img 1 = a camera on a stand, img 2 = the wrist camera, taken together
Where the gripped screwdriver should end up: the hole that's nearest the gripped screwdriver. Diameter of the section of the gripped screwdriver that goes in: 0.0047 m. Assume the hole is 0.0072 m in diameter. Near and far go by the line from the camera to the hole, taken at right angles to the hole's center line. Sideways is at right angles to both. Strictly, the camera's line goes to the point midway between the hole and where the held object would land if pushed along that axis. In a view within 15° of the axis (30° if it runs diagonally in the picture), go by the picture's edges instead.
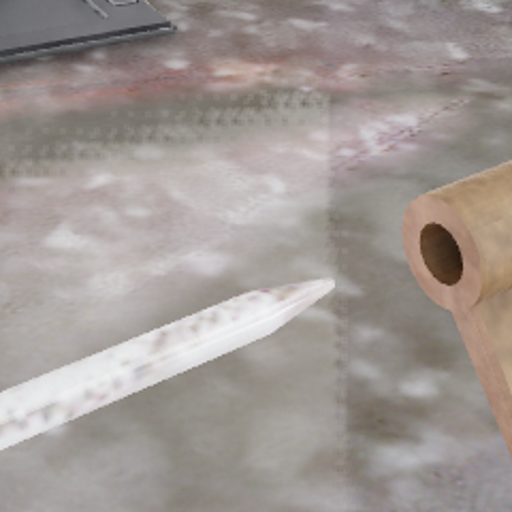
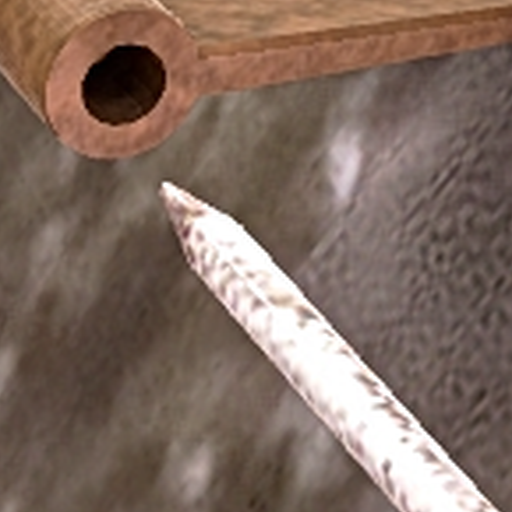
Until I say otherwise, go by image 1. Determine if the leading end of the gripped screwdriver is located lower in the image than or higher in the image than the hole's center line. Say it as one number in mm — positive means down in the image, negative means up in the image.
-2
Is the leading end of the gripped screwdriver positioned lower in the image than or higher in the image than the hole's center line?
higher
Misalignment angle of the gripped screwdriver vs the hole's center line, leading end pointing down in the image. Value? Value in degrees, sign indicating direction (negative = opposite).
0.1
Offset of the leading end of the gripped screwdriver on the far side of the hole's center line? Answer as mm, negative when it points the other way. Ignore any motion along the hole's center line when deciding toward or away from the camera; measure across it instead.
3
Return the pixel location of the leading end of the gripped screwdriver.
(331, 282)
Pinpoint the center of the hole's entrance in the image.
(441, 254)
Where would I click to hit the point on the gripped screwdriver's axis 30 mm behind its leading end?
(65, 392)
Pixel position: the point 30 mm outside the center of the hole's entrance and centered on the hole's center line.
(202, 355)
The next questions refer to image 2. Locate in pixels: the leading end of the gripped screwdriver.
(166, 190)
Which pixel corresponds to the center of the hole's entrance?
(124, 85)
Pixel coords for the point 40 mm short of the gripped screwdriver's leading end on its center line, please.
(405, 467)
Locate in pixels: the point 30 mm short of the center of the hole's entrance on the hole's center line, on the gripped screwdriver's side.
(286, 261)
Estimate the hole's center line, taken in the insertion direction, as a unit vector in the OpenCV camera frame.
[-0.51, -0.51, 0.70]
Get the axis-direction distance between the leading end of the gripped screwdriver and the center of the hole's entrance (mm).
12 mm
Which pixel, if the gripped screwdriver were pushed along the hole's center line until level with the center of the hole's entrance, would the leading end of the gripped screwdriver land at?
(105, 121)
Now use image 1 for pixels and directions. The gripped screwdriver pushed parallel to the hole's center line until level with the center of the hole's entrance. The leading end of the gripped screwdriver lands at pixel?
(421, 246)
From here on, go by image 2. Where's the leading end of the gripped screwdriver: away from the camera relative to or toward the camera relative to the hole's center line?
away
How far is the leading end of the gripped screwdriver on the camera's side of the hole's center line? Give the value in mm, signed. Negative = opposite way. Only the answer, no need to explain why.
-1
